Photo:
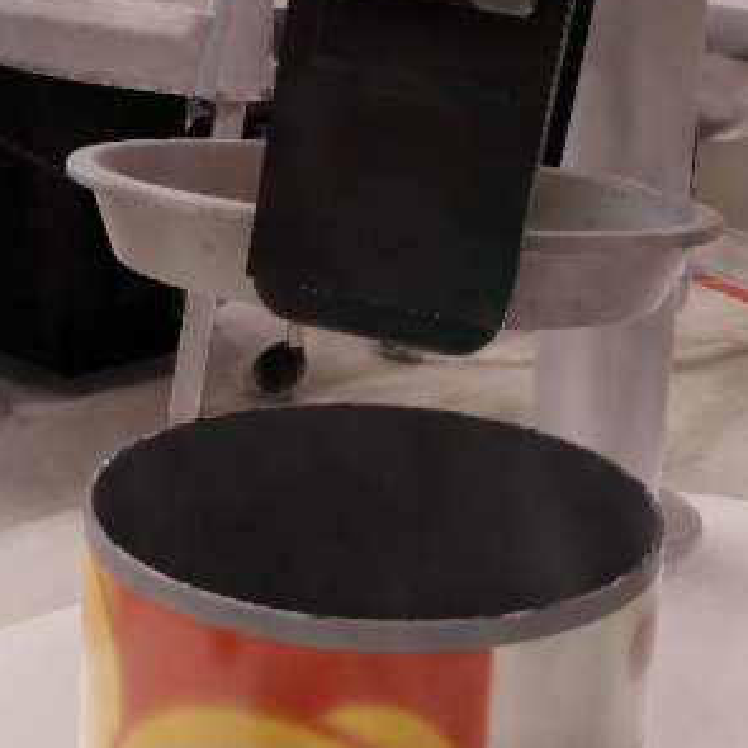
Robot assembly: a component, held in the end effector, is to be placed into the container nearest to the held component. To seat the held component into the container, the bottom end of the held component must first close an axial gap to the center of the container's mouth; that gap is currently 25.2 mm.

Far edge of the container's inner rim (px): (379, 405)
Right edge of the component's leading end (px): (661, 296)
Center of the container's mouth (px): (374, 495)
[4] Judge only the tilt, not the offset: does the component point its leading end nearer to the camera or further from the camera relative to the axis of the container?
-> Nearer
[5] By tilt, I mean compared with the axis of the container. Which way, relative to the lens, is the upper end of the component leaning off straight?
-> Away from the lens
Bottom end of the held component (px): (387, 270)
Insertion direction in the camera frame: [-0.05, 0.94, 0.33]
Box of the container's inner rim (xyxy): [93, 405, 654, 619]
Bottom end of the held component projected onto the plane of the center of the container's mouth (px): (375, 497)
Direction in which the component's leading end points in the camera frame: [-0.09, 0.96, 0.25]
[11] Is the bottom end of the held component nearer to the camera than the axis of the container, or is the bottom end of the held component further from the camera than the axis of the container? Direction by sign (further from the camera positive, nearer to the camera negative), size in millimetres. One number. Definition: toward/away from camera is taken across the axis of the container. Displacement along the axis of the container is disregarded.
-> -1
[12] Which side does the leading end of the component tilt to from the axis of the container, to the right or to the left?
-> Left
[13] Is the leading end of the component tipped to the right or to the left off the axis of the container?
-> Left
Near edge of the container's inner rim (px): (368, 620)
